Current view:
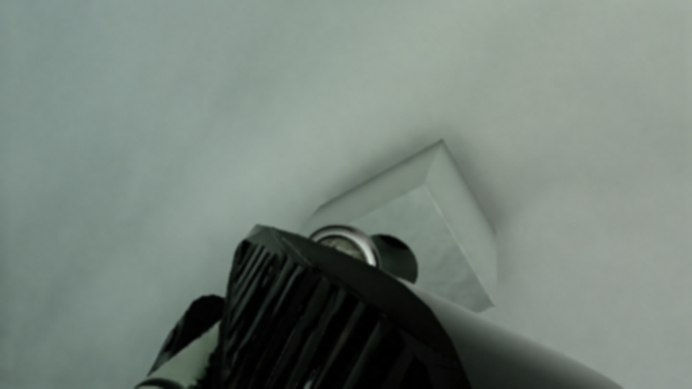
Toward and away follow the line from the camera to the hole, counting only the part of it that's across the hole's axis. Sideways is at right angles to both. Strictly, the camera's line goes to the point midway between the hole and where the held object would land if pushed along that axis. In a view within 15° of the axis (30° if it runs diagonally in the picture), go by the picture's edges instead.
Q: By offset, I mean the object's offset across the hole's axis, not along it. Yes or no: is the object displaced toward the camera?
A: Yes
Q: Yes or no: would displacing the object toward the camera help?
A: No
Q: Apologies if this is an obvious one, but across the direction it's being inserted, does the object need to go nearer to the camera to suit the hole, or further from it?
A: further
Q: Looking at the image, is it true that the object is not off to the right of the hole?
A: Yes
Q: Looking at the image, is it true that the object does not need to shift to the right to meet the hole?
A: No
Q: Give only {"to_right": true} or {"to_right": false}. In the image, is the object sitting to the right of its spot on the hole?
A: {"to_right": false}
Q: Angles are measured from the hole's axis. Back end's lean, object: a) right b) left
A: b
